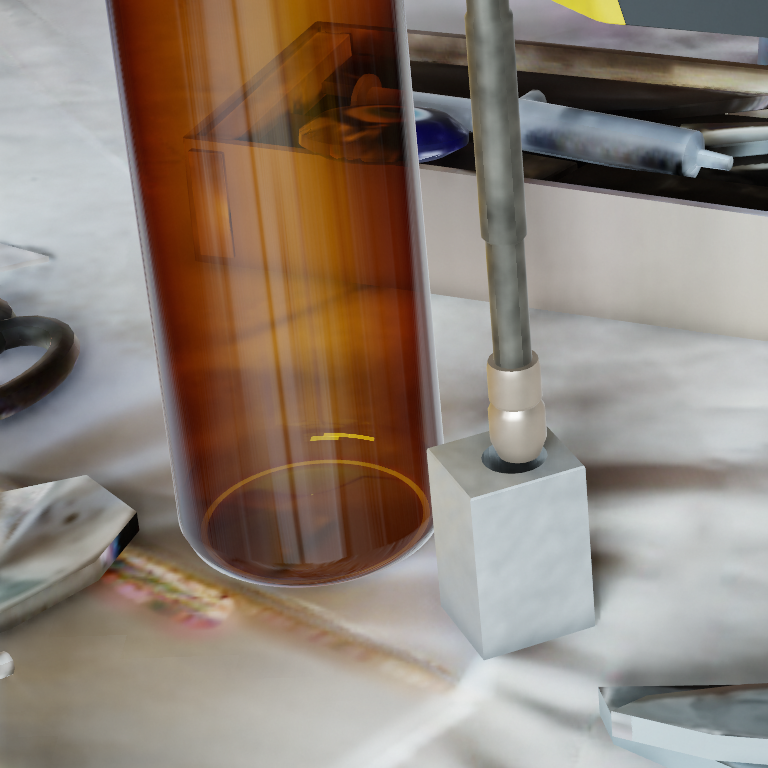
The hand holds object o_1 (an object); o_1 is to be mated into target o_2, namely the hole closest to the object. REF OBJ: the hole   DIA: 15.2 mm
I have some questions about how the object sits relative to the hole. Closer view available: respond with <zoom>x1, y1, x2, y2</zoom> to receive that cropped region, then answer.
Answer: <zoom>420, 290, 670, 540</zoom>
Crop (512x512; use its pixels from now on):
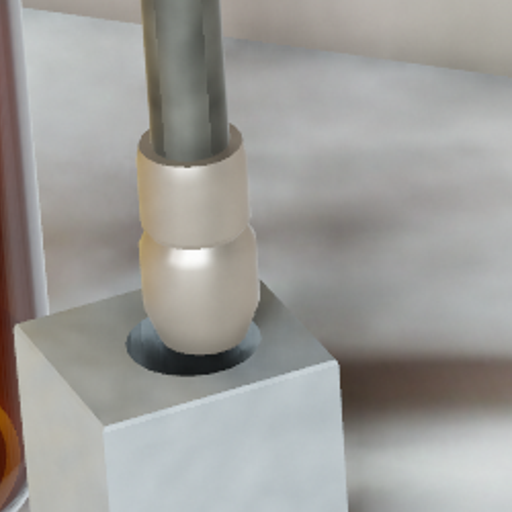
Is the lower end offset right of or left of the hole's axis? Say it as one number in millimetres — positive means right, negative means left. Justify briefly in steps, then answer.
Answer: Lower end at [204, 339], hole at [193, 340]
Gap along the axis ≈ 0.9 mm
Pushed straight in, it lands at [204, 346]
Its miss has a component of 11.2 px right
Scale that way ≈ 8.86 px/mm
Offset = 11.2 / 8.86 = 1.3 mm
So: +1.3
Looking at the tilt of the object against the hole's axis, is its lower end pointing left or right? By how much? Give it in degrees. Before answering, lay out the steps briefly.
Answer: Lower end at [204, 339]
30 mm back along its center line: [187, 107]
If it were straight, that would be at [186, 108]
The difference has a component of 0.9 px right
At about 9.07 px/mm, that's 0.9 / 9.07 = 0.1 mm
Its back end leans asin(0.1 / 30) = 0° that way
So: 0°
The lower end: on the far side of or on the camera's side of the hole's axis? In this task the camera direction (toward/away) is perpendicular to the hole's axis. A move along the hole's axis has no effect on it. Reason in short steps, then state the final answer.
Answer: Lower end at [204, 339], hole at [193, 340]
Gap along the axis ≈ 0.9 mm
Pushed straight in, it lands at [204, 346]
Its miss has a component of 6.6 px towards the camera
Scale that way ≈ 4.61 px/mm
Offset = 6.6 / 4.61 = 1.4 mm
So: Camera's side
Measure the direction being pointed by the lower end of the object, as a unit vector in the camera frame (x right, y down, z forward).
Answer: [0.08, 0.87, 0.49]
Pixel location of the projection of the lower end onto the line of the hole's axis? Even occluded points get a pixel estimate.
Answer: [192, 334]
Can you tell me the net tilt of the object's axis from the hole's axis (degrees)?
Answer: 0
